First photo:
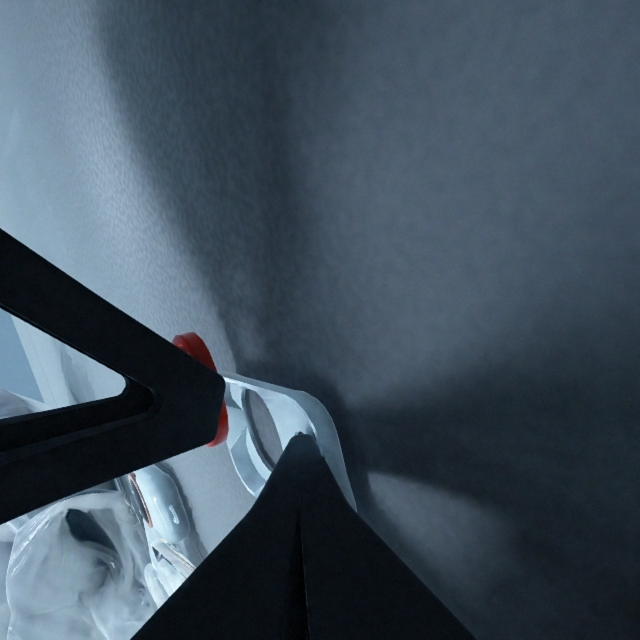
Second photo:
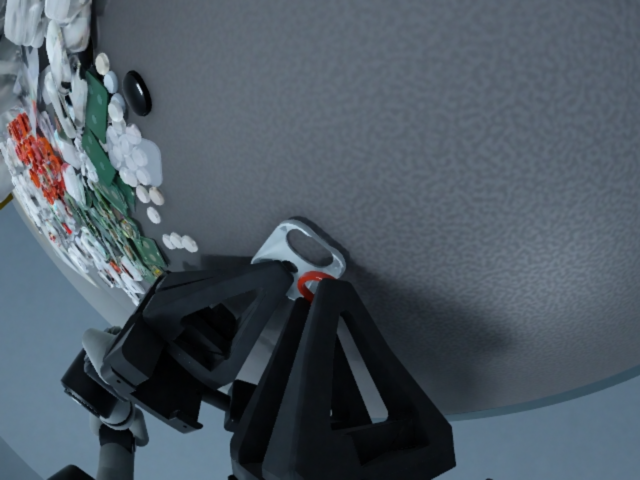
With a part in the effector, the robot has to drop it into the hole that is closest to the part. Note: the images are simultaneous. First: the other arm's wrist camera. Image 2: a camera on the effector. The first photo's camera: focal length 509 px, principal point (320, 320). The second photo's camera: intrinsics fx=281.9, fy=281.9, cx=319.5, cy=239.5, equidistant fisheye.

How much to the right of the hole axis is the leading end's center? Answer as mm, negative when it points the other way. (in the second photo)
20.1
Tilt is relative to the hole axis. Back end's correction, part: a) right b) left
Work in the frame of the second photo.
b
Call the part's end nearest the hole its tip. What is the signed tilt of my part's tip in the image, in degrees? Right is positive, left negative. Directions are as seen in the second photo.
-4°
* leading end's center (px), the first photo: (206, 386)
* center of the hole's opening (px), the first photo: (269, 452)
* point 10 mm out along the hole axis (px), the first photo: (232, 471)
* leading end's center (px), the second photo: (328, 290)
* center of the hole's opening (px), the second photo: (292, 267)
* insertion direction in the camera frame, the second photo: [0.38, -0.63, 0.68]
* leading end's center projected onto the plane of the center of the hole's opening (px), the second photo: (333, 280)
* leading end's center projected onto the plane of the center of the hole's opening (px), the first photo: (228, 377)
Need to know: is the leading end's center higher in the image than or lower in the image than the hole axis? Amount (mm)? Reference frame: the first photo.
higher, 20.7 mm
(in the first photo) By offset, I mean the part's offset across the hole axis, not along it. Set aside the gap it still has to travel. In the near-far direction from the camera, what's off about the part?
It's too far from the camera.
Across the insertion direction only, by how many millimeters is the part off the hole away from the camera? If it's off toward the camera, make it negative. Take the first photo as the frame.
+4.4 mm
